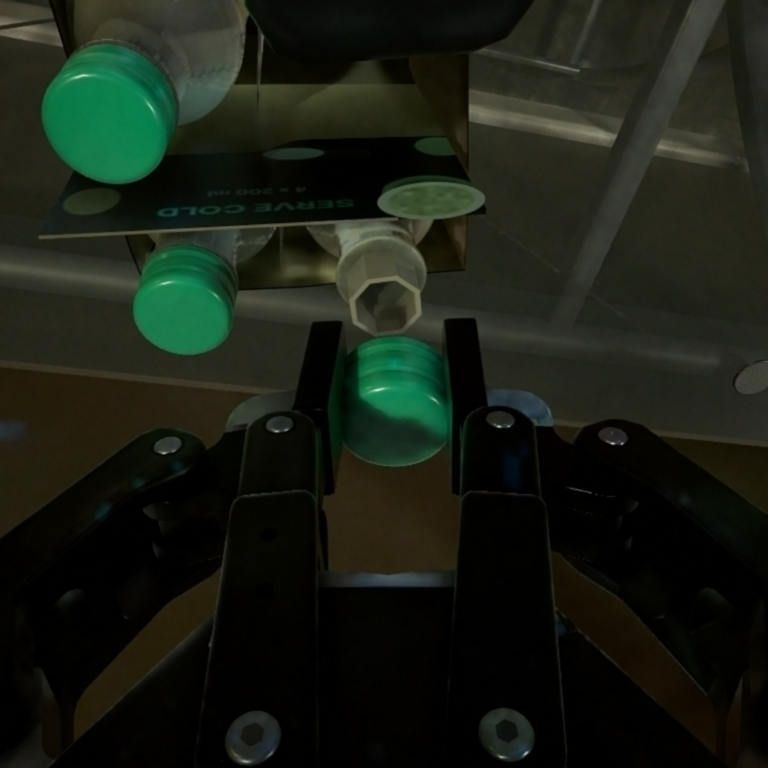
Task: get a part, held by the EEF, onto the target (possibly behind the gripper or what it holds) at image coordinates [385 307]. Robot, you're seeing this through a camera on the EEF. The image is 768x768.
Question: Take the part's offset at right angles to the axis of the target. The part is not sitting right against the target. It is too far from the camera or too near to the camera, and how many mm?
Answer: Too near to the camera, by 3.1 mm.

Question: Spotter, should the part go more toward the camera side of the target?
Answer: No

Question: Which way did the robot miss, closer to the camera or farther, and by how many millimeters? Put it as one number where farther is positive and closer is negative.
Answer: -3.1 mm

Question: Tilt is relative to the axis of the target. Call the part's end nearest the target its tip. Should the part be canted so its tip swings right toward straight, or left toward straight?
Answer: Left

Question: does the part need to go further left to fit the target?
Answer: no

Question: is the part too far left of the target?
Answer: yes

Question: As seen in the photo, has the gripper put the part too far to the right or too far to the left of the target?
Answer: It has put it too far to the left.
